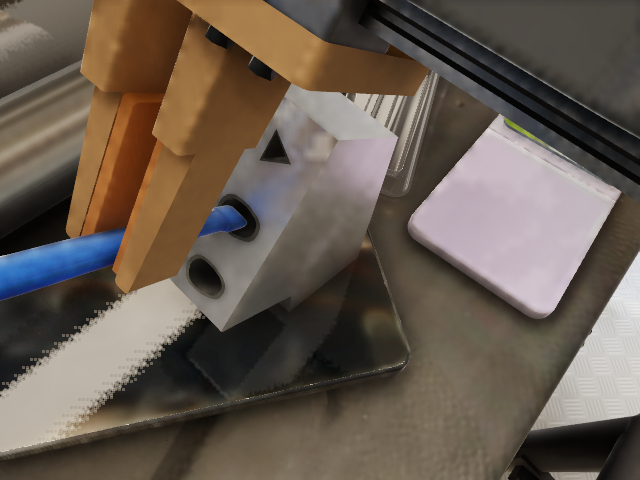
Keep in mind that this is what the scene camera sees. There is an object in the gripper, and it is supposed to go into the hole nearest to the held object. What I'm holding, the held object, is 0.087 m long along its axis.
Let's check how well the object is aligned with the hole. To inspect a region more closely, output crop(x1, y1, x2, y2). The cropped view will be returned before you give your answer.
crop(200, 170, 300, 270)
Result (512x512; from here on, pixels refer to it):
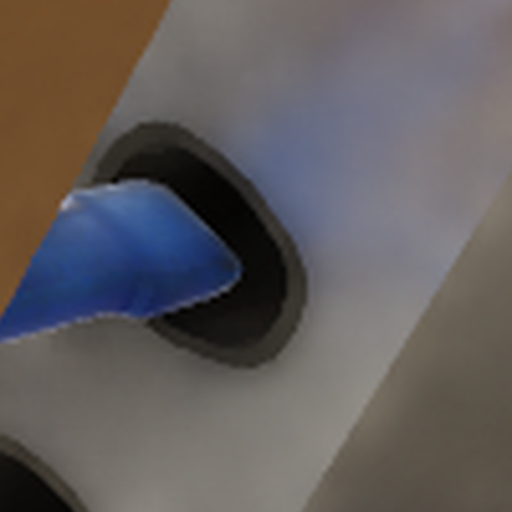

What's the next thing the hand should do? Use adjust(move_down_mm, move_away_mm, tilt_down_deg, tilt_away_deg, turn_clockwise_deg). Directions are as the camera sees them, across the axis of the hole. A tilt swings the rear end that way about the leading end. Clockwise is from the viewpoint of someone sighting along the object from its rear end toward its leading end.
adjust(1.0, 1.4, -1, -2, 0)
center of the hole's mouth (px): [192, 251]
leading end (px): [203, 229]
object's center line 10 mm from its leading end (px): [80, 261]
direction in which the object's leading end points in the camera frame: [0.50, -0.21, 0.84]
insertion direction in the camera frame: [0.48, -0.19, 0.85]
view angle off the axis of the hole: 39°
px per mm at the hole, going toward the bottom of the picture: 18.3
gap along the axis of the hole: 0.4 mm
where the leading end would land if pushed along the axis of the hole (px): [207, 228]
